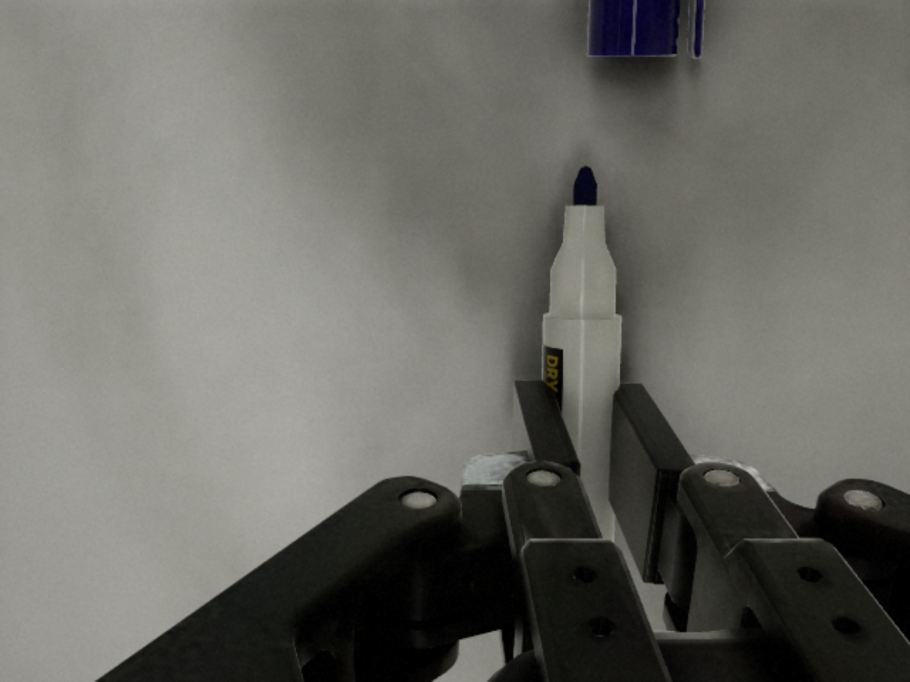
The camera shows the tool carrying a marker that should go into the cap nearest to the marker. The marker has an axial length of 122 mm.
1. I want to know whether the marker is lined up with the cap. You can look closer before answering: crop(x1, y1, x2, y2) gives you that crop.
crop(440, 20, 780, 360)
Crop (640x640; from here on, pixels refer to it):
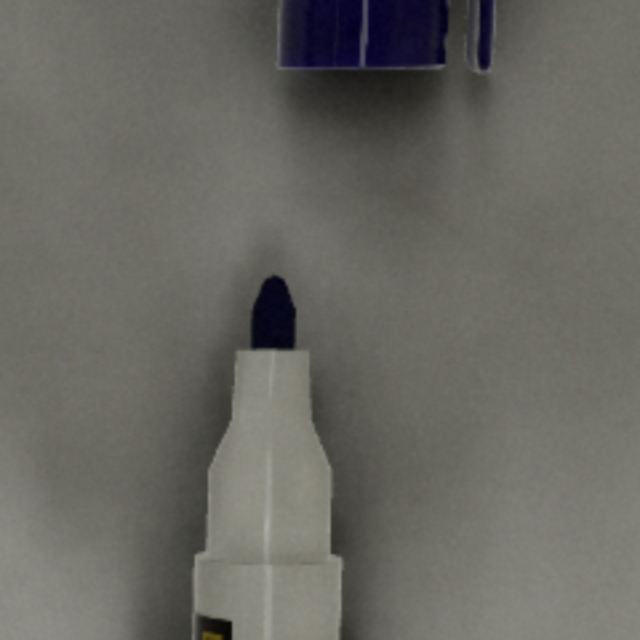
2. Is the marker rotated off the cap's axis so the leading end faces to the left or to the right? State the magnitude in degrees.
Left, 1 deg
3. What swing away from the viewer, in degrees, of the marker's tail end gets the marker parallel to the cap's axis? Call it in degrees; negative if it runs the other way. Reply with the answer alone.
10
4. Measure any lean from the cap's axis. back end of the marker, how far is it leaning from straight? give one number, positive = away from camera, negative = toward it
-10°
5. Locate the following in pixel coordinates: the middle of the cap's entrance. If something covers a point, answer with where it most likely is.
[360, 68]
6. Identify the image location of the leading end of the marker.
[274, 274]
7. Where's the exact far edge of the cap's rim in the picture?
[358, 68]
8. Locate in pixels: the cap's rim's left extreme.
[289, 69]
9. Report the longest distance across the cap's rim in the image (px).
142 px
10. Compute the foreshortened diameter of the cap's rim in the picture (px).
1 px
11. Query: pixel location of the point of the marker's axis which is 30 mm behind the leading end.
[267, 571]
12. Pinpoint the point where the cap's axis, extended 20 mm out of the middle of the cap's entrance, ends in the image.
[349, 282]
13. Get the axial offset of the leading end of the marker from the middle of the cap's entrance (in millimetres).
19 mm
